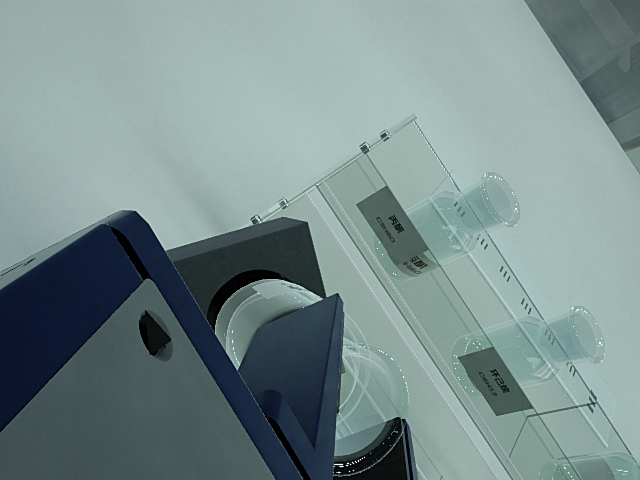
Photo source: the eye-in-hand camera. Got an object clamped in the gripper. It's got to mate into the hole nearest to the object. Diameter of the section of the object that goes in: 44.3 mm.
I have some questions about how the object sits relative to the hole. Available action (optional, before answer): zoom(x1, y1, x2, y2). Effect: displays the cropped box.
zoom(100, 180, 400, 480)
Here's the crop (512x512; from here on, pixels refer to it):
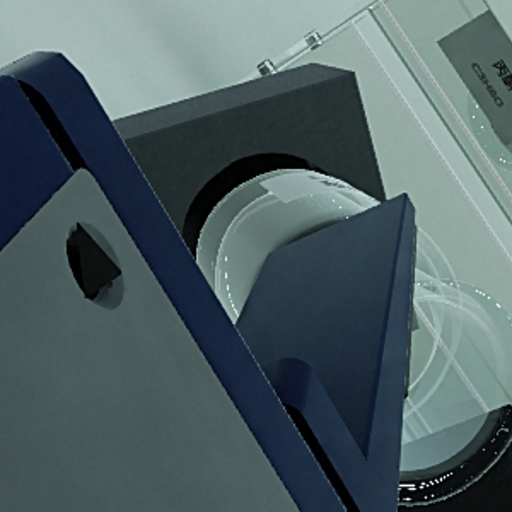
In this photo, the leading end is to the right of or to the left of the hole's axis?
Left
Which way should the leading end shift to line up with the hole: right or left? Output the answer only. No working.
Right
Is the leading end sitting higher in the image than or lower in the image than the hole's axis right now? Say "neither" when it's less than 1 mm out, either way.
Higher
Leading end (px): [286, 257]
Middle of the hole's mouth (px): [269, 239]
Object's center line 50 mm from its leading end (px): [349, 320]
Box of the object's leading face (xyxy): [195, 168, 373, 347]
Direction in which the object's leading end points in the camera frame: [-0.32, -0.09, 0.94]
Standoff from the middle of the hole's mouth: 34.2 mm
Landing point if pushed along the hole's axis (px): [256, 227]
